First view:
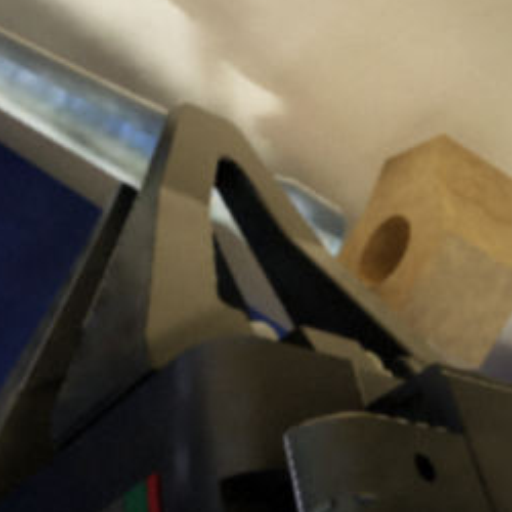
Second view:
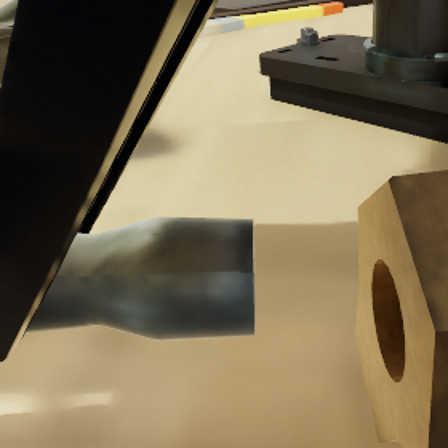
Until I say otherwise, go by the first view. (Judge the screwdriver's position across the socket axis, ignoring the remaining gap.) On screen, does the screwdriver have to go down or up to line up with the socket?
Up
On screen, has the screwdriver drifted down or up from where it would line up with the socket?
Down
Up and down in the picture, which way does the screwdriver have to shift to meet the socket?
Up
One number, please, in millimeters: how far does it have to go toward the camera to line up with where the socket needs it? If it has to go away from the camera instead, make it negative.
-8.8 mm
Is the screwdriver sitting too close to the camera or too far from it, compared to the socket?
Too close
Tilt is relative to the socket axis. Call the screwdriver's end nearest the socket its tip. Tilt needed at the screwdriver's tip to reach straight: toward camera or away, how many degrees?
Toward, 6°
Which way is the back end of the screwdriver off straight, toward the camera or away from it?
Toward the camera, by 6°.
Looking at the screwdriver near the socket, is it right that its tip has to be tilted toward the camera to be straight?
Yes
